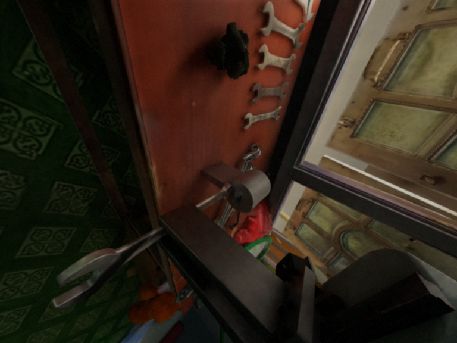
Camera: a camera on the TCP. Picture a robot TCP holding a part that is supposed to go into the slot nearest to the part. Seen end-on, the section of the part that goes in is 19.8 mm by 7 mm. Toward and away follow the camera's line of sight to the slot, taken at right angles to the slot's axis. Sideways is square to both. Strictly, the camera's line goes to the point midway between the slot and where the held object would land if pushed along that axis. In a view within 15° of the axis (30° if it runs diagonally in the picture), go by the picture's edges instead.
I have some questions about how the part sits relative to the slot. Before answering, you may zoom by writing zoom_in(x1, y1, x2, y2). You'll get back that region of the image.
zoom_in(170, 130, 270, 230)
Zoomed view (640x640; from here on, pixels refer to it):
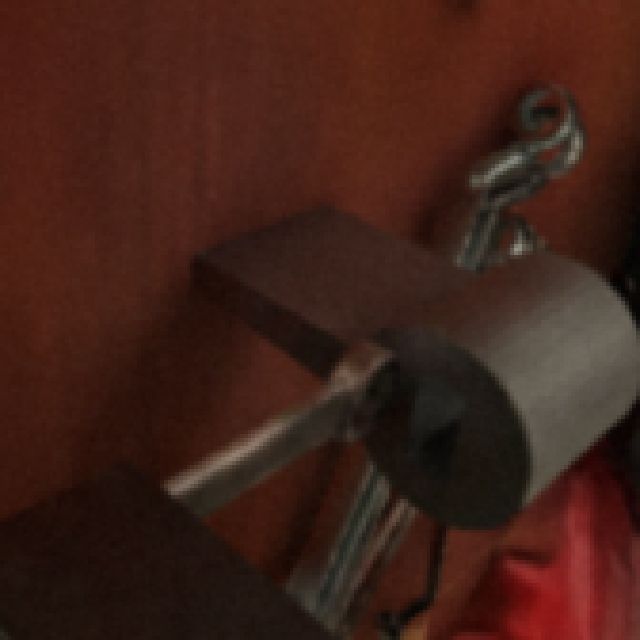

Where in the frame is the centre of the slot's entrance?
(433, 430)

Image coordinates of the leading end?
(384, 376)

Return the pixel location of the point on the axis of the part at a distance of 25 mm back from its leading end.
(314, 419)

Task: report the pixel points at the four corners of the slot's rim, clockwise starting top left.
(422, 370), (465, 397), (444, 487), (404, 459)

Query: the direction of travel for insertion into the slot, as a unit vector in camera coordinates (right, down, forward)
[0.65, -0.32, 0.69]

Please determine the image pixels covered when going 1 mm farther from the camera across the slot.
3.3

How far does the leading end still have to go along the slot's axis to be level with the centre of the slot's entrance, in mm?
1.9 mm

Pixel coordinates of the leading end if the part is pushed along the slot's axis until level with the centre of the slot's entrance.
(390, 373)

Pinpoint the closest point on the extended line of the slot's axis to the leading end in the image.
(427, 434)

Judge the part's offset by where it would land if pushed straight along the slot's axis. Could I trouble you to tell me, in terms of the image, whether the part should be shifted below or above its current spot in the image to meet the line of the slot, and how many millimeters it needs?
Below, 14.2 mm

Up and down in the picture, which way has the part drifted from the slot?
Up

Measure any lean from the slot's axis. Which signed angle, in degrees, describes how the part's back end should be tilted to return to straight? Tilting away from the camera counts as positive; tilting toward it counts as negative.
+13°

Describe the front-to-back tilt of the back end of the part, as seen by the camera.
Leaning toward the camera

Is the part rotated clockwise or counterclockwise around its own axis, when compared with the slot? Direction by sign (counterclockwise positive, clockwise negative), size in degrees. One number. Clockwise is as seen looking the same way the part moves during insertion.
-2
